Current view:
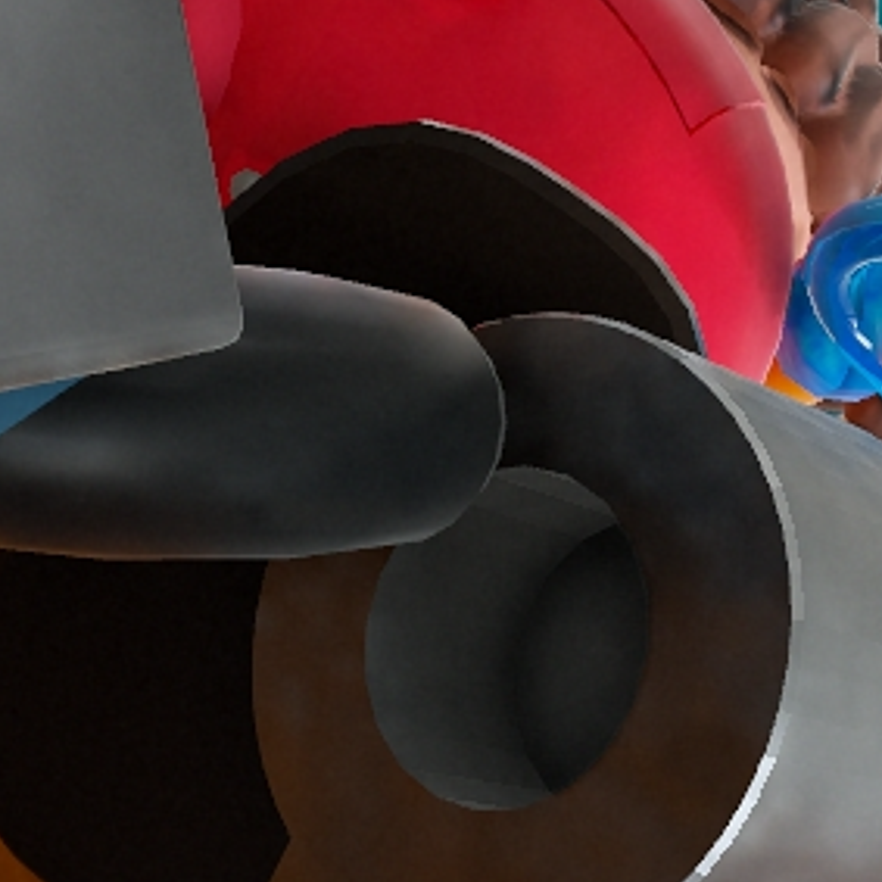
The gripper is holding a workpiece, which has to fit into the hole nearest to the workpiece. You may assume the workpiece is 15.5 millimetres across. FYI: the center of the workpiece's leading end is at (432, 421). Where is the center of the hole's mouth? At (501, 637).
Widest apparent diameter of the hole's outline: 345 px
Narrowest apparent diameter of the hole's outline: 278 px
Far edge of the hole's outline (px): (372, 595)
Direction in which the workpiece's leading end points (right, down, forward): [0.55, -0.04, 0.83]
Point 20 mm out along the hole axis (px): (278, 583)
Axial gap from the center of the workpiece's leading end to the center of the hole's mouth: 2 mm
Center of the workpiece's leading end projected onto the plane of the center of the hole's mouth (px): (448, 427)

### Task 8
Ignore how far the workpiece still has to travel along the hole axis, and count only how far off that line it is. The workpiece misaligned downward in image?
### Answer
No

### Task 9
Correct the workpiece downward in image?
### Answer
Yes

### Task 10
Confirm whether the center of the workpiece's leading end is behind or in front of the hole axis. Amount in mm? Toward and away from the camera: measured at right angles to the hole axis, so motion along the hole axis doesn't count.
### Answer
8 mm behind

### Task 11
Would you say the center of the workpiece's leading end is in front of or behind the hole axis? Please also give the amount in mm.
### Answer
8 mm behind

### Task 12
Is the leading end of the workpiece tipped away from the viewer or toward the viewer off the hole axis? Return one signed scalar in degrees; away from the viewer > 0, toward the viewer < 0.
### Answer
6

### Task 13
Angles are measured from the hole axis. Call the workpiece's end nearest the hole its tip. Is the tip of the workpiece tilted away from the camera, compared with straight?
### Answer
Yes

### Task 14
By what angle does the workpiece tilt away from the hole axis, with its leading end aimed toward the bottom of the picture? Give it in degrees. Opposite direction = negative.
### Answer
-10
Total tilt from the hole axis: 11°
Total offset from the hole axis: 14 mm
